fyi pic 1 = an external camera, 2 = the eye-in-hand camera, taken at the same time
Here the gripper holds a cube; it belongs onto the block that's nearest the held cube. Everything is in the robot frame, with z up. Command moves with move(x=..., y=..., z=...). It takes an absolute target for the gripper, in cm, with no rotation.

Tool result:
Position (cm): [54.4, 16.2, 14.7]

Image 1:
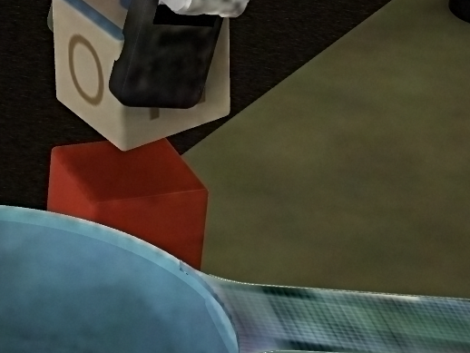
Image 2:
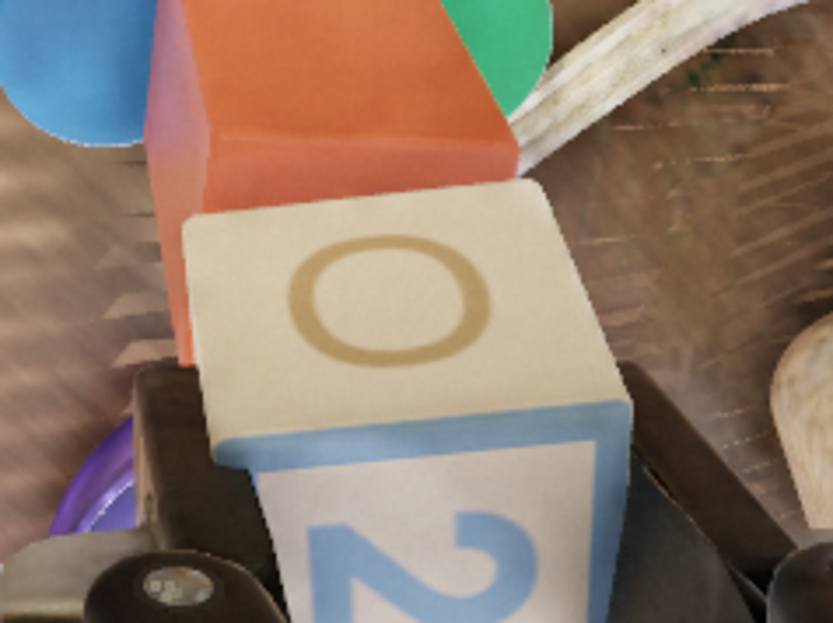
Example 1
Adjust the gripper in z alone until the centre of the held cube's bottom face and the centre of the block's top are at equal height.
move(x=54.4, y=16.2, z=13.2)

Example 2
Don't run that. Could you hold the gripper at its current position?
move(x=54.4, y=16.2, z=14.7)
